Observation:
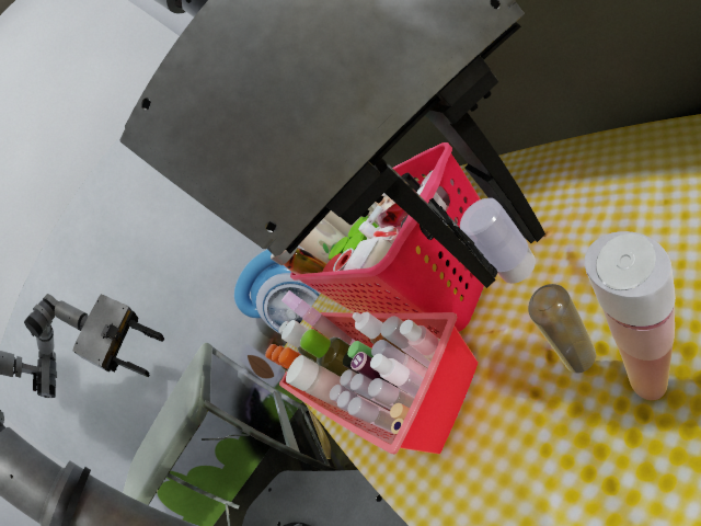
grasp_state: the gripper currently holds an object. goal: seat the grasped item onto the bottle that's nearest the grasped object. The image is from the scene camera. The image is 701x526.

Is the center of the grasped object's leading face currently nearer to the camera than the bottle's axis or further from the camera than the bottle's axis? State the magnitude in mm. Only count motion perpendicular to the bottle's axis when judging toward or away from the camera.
further, 2.3 mm

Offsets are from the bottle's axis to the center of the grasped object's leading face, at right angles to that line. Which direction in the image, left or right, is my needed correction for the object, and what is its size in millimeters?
Right, 2.7 mm

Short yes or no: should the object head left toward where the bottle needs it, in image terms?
No

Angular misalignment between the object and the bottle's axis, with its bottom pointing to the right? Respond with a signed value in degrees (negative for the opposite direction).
0

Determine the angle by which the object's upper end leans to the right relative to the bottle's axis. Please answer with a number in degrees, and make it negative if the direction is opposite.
0

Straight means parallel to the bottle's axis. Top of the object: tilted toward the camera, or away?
Toward
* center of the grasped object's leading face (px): [517, 266]
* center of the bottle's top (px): [544, 297]
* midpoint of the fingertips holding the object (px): [503, 247]
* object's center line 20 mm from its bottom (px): [502, 245]
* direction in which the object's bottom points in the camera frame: [0.72, 0.57, 0.39]
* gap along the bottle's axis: 34.3 mm
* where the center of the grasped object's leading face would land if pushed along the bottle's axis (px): [539, 297]
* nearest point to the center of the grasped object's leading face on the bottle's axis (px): [522, 265]
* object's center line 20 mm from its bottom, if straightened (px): [501, 244]
